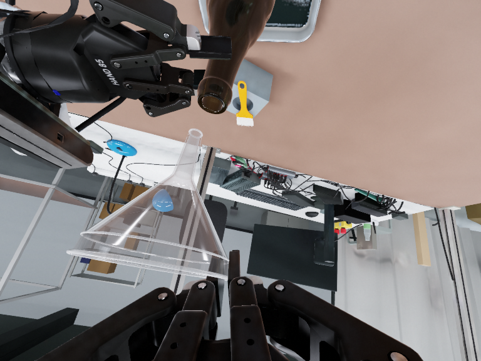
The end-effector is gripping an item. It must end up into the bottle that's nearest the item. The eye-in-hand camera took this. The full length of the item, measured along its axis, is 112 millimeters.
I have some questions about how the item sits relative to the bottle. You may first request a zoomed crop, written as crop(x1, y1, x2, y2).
crop(130, 70, 240, 180)
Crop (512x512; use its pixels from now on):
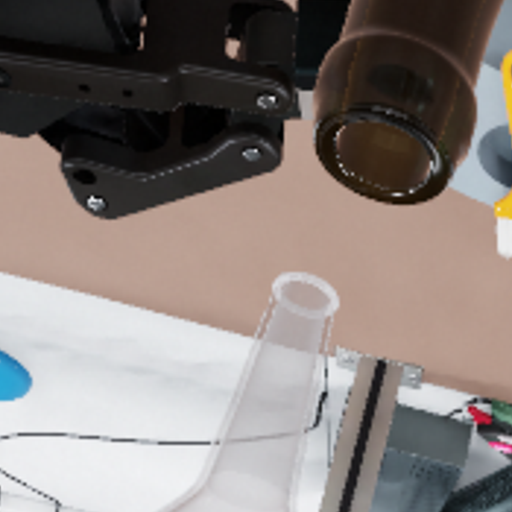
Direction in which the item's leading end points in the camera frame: [0.15, -0.89, 0.44]
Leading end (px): [306, 292]
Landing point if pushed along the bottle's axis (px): [349, 147]
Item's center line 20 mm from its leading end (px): [280, 380]
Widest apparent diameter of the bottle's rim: 103 px
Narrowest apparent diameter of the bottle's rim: 64 px
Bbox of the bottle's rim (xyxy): [332, 123, 431, 193]
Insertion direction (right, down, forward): [0.17, -0.92, 0.36]
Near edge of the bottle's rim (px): [392, 127]
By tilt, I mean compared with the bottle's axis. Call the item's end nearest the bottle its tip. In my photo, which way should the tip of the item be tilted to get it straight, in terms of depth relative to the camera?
Toward the camera
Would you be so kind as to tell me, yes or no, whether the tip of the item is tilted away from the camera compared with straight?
Yes
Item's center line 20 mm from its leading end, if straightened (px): [279, 385]
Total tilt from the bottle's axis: 5 deg
